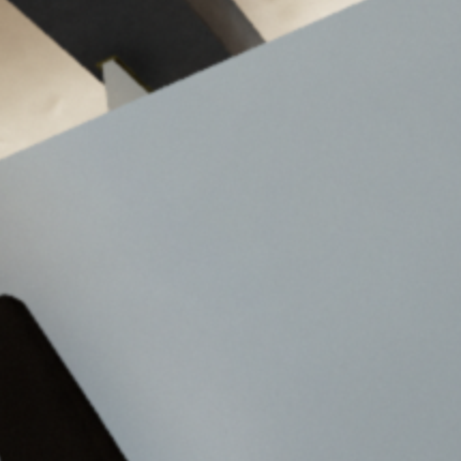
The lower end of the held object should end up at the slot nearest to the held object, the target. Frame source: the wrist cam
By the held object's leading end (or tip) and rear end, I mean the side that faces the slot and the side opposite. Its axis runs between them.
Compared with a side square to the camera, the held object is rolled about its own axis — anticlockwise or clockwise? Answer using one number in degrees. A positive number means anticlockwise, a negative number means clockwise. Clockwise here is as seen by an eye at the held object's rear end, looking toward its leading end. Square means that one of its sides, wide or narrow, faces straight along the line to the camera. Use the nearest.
+25
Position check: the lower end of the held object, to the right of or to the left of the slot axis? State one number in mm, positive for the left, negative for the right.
0
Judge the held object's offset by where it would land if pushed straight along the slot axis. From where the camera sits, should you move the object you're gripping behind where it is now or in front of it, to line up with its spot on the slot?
Behind
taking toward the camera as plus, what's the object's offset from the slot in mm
+4 mm
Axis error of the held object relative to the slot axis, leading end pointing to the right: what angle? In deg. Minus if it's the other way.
+1
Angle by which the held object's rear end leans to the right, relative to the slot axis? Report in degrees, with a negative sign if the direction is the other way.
-1
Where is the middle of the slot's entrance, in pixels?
[137, 90]
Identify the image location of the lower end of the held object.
[135, 87]
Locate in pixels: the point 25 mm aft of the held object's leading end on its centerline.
[152, 186]
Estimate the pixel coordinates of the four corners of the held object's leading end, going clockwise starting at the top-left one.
[102, 64], [112, 59], [166, 109], [156, 113]
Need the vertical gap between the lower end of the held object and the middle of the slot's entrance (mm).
2
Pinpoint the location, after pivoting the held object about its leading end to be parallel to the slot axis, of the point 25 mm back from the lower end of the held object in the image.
[154, 185]
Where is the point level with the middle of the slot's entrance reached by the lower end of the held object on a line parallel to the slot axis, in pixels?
[133, 79]
